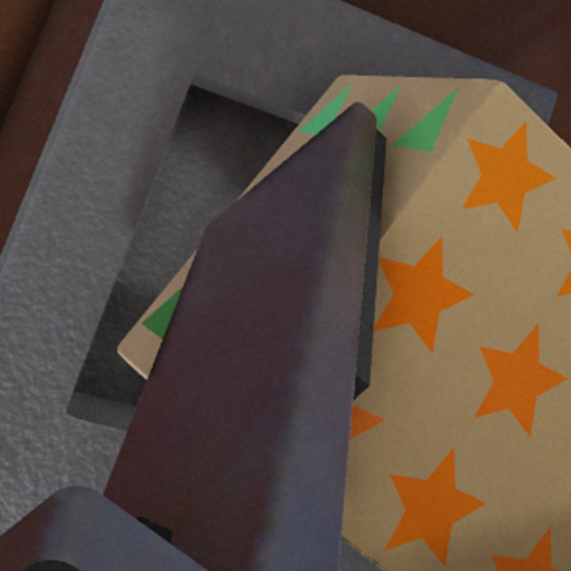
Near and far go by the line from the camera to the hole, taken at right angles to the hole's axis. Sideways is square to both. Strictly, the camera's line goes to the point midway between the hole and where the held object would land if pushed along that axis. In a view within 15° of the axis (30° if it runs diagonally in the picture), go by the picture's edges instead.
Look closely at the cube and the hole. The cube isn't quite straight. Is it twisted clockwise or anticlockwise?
clockwise
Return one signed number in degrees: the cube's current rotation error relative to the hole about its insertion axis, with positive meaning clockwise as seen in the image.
21
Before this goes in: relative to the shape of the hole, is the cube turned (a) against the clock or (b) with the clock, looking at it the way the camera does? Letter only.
b
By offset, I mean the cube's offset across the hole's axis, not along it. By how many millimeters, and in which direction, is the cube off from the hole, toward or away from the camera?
4 mm away from the camera
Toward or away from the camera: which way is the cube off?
Away from the camera
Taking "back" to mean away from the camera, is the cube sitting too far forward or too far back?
too far back
